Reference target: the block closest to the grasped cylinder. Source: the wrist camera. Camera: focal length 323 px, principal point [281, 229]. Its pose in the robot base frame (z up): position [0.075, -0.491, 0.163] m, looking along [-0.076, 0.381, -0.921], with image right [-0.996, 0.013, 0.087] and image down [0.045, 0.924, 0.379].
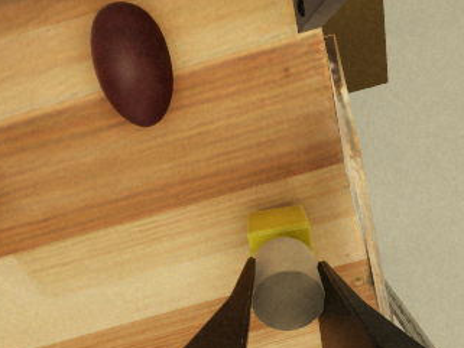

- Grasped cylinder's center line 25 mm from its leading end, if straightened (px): [289, 294]
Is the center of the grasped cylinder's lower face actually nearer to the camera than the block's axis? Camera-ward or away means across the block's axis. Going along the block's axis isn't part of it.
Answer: No
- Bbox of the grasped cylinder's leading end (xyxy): [252, 236, 313, 290]
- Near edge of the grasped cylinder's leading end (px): [277, 236]
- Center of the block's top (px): [282, 255]
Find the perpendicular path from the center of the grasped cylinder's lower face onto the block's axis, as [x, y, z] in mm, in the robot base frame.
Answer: [0.0, -3.2, 0.0]
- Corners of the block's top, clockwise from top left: [246, 234], [309, 223], [316, 275], [257, 286]
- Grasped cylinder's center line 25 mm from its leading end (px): [287, 294]
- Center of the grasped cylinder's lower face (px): [283, 264]
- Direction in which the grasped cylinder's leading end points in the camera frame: [-0.06, -0.39, 0.92]
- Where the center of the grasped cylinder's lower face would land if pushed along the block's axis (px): [282, 261]
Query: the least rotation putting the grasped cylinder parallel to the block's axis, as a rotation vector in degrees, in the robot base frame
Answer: [1, -1, 0]
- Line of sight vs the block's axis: 27°
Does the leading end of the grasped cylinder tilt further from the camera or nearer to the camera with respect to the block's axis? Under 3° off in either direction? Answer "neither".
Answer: neither
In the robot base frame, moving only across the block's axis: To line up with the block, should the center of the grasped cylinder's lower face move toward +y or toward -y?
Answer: -y
